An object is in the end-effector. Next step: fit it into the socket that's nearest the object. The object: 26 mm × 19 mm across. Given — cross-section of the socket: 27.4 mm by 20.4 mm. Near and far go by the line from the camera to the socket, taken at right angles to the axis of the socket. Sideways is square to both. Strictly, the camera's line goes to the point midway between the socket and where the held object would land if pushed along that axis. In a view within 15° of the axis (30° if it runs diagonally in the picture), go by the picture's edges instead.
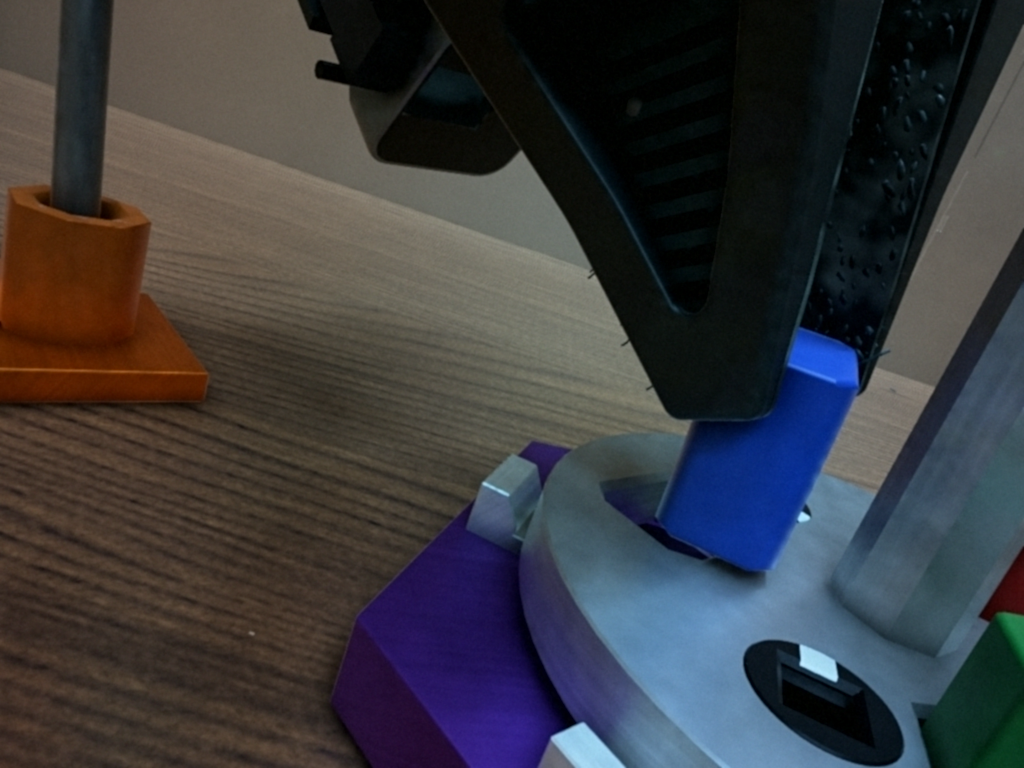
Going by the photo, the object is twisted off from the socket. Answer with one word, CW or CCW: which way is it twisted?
CCW

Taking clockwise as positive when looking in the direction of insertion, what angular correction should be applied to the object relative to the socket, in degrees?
25°

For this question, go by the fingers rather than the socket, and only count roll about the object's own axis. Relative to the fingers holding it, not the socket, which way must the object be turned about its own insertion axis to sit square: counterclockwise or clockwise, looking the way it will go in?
Clockwise

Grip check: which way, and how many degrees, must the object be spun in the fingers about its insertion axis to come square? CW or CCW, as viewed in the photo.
CW 24°

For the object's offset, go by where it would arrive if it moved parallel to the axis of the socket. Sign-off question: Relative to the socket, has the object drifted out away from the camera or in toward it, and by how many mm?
In toward the camera, 3.1 mm

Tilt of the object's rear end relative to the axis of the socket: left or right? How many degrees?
Left, 2 deg

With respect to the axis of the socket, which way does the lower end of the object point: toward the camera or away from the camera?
Away

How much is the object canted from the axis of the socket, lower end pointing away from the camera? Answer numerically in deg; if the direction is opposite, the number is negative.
3

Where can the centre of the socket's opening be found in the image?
(685, 510)

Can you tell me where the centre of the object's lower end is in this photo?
(720, 520)

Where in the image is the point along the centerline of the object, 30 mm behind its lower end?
(791, 355)

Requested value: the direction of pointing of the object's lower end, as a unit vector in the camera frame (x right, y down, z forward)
[-0.25, 0.90, 0.37]

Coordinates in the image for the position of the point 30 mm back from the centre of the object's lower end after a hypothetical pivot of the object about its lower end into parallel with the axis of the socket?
(799, 355)

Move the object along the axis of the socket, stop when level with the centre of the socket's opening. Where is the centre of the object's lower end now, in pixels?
(714, 533)
